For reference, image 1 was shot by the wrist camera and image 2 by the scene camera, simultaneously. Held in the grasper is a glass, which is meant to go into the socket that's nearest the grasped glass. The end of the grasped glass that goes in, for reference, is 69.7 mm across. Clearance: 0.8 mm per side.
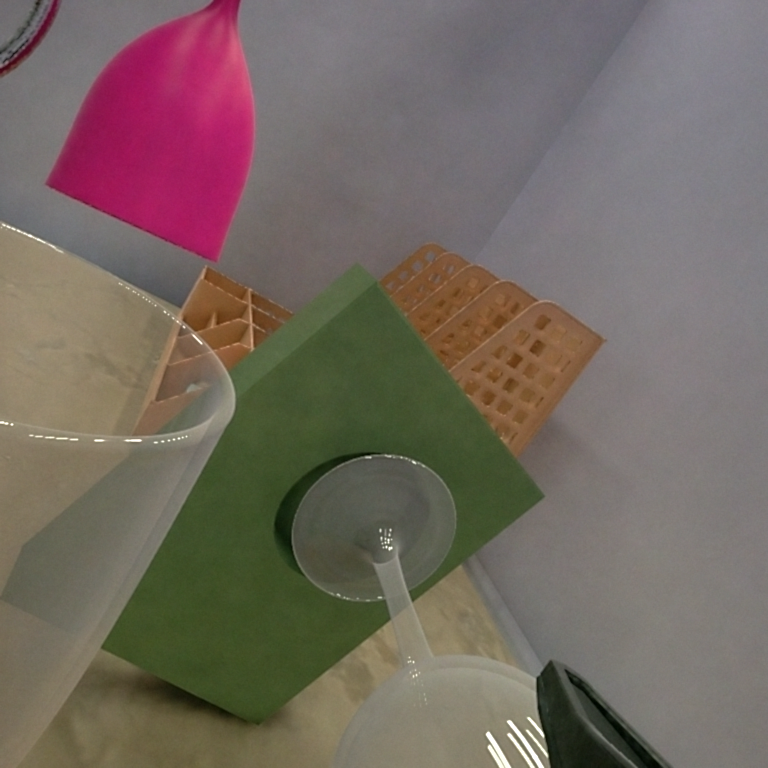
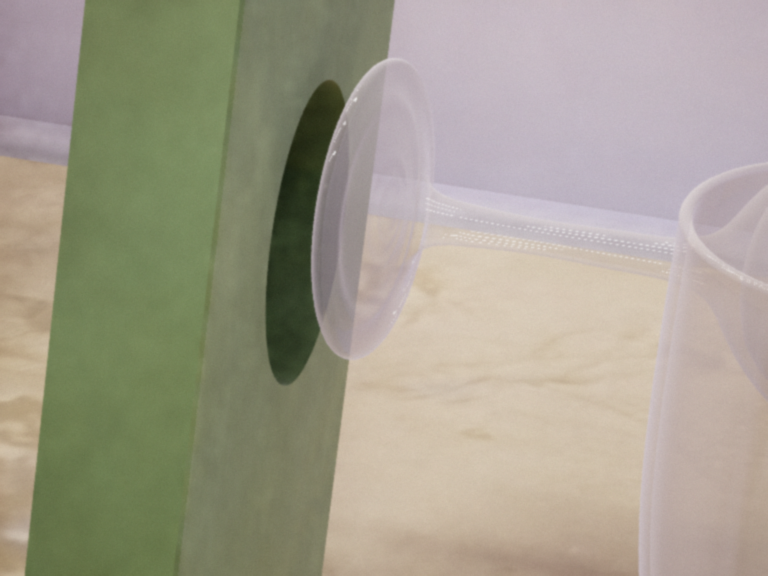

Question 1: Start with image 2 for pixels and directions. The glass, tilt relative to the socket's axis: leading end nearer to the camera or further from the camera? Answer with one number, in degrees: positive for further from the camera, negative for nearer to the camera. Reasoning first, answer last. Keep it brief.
If it were straight, the glass would be seen about 79° from end-on
It's seen about 70° from end-on
Its tail end leans 79 - 70 = 9° nearer to the camera, so its leading end points further from the camera
Answer: 9

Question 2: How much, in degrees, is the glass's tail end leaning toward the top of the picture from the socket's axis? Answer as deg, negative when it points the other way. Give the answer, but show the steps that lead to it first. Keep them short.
Leading end at (370, 208)
50 mm back along its center line: (579, 243)
If it were straight, that would be at (585, 241)
The difference has a component of 3.3 px toward the bottom of the picture
At about 4.49 px/mm, that's 3.3 / 4.49 = 0.7 mm
Its tail end leans asin(0.7 / 50) = 1° that way, so its leading end points toward the top of the picture
Answer: -1

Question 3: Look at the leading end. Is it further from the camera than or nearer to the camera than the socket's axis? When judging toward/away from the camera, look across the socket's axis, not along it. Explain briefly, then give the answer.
Image 2: leading end at (370, 208), socket at (309, 233)
Image 1: leading end at (375, 528), socket at (354, 521)
Let g be the gap along the axis, d the offset away from image 2's camera, and s the offset downward in image 2
s ≈ -7.7 mm
In image 2 it looks 12.8 mm out along the axis: 0.97 g + 0.22 d = 12.8
In image 1 it looks 6.2 mm out along the axis: 0.66 g + 0.73 d + 0.19 s = 6.2
Solving: g = 13.6 mm, d = -1.8 mm
Answer: nearer
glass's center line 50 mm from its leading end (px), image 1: (402, 611)
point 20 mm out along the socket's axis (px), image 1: (366, 551)
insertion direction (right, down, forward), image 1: [-0.28, -0.41, 0.87]
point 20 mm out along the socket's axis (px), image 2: (393, 246)
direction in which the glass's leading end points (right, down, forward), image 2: [-0.93, -0.17, 0.33]
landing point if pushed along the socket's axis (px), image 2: (312, 200)
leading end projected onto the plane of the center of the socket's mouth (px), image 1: (367, 509)

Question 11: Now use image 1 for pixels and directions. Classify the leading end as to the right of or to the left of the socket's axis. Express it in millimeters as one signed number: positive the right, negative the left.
7.1

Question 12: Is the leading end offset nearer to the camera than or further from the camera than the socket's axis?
nearer

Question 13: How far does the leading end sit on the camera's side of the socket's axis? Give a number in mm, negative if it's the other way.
3.6

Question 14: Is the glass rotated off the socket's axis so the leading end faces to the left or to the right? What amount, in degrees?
right, 3 deg

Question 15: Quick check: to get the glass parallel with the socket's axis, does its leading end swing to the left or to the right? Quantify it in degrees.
left, 3 deg
